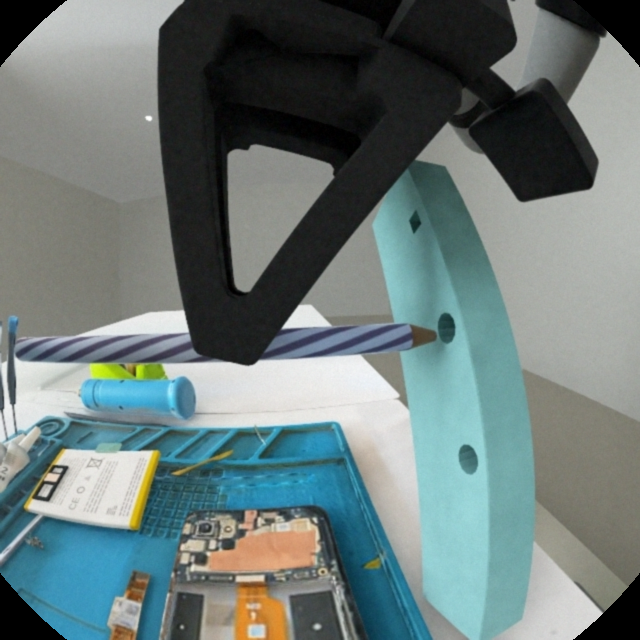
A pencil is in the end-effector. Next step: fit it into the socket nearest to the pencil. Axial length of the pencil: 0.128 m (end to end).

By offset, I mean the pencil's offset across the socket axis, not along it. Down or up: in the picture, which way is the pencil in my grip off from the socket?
down
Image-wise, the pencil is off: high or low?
Low
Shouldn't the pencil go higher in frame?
Yes
